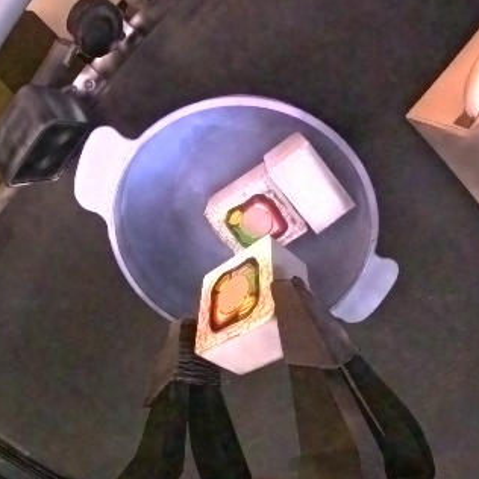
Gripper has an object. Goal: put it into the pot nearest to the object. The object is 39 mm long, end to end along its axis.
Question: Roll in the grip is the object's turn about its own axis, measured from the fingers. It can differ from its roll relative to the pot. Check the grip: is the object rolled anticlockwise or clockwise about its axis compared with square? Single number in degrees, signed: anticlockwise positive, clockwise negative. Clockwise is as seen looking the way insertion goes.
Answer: 5

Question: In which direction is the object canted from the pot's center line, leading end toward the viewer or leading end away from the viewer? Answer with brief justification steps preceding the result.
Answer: If it were straight, the object would be seen about 32° from end-on
It's seen about 47° from end-on
Its back end leans 47 - 32 = 15° away from the viewer, so its leading end points toward the viewer
Answer: toward

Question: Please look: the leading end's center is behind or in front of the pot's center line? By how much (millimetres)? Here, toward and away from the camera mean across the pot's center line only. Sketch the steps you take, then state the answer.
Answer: Leading end at [253, 269], pot at [241, 240]
Gap along the axis ≈ 10.4 mm
Pushed straight in, it lands at [253, 256]
Its miss has a component of 16.2 px away from the viewer
Scale that way ≈ 2.01 px/mm
Offset = 16.2 / 2.01 = 8.1 mm
Answer: 8.1 mm behind

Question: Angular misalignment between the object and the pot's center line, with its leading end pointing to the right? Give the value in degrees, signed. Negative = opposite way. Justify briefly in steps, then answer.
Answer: Leading end at [253, 269]
30 mm back along its center line: [253, 329]
If it were straight, that would be at [253, 315]
The difference has a component of 1.6 px to the right
At about 2.88 px/mm, that's 1.6 / 2.88 = 0.6 mm
Its back end leans asin(0.6 / 30) = 1° that way, so its leading end points to the left
Answer: -1

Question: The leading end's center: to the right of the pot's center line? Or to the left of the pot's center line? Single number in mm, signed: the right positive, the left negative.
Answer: 5.6

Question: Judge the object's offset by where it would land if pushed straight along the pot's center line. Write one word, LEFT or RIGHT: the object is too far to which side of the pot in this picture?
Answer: RIGHT
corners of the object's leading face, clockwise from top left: [204, 276], [269, 232], [305, 261], [240, 299]
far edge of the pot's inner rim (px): [238, 338]
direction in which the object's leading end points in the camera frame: [0.00, -0.52, 0.85]
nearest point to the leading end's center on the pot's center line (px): [240, 252]
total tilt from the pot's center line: 15°
